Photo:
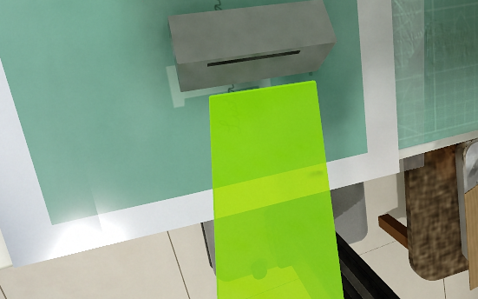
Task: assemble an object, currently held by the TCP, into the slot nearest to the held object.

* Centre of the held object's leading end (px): [261, 88]
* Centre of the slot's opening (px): [255, 58]
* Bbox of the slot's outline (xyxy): [207, 50, 300, 66]
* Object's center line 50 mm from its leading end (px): [270, 200]
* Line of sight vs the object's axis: 68.8 degrees
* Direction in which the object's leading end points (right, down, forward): [-0.07, -0.96, 0.26]
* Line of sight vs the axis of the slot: 62.6 degrees
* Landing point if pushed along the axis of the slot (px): [248, 44]
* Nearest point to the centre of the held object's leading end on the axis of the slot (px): [266, 99]
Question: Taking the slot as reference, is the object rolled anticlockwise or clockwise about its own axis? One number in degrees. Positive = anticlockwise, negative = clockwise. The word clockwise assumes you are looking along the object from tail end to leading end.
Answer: 21.2
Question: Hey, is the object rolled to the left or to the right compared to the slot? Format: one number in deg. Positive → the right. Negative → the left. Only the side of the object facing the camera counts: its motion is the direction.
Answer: -21.2
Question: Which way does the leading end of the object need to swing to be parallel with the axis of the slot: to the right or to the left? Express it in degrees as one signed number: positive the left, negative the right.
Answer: 9.9
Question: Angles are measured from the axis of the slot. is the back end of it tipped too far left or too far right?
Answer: left
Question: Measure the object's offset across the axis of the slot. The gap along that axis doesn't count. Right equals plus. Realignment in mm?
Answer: 1 mm
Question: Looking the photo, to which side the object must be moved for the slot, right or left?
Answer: Right
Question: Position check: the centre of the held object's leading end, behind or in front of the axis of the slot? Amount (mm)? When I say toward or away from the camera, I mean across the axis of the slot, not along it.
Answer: In front, 15 mm
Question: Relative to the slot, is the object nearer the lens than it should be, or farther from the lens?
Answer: Nearer
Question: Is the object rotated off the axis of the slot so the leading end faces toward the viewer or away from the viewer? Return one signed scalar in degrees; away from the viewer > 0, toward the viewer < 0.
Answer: -0.8
